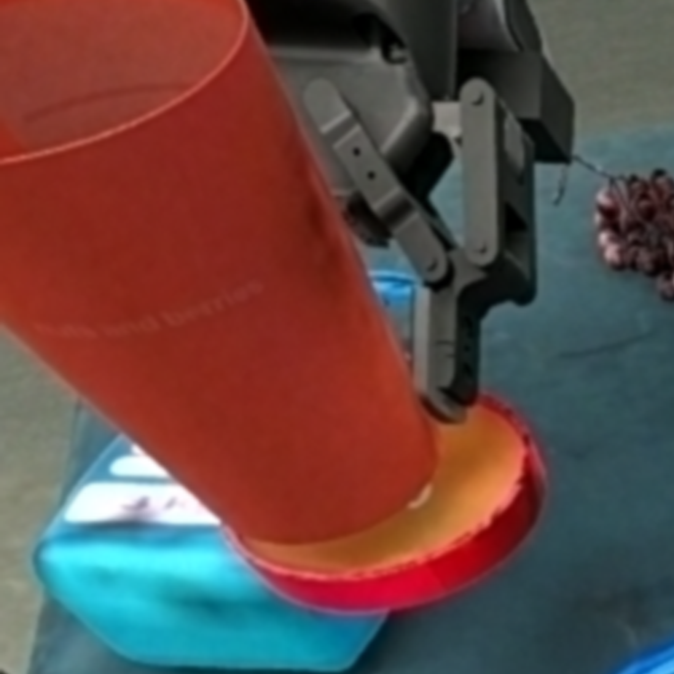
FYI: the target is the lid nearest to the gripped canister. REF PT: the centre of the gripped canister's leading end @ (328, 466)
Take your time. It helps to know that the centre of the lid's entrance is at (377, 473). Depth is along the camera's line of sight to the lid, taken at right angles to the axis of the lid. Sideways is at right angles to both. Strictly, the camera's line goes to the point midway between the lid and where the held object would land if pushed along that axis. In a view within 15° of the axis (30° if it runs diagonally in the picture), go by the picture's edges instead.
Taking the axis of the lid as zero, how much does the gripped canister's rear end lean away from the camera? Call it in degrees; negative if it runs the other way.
-2
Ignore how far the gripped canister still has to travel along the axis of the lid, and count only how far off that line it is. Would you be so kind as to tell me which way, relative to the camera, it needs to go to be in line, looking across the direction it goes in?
Away from the camera
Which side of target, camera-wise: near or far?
Near.
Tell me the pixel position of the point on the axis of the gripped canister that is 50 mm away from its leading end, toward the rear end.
(226, 327)
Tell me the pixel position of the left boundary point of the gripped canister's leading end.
(215, 514)
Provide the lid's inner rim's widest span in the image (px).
305 px
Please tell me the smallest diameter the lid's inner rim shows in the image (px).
175 px
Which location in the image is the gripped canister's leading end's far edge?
(288, 407)
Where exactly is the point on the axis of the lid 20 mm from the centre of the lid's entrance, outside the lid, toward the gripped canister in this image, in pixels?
(343, 424)
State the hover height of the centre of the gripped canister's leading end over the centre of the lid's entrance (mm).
10.7 mm
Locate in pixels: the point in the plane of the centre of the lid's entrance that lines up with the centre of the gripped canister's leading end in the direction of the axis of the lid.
(347, 492)
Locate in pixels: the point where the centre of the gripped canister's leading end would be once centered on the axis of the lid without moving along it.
(359, 447)
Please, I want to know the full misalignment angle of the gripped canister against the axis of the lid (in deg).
2°
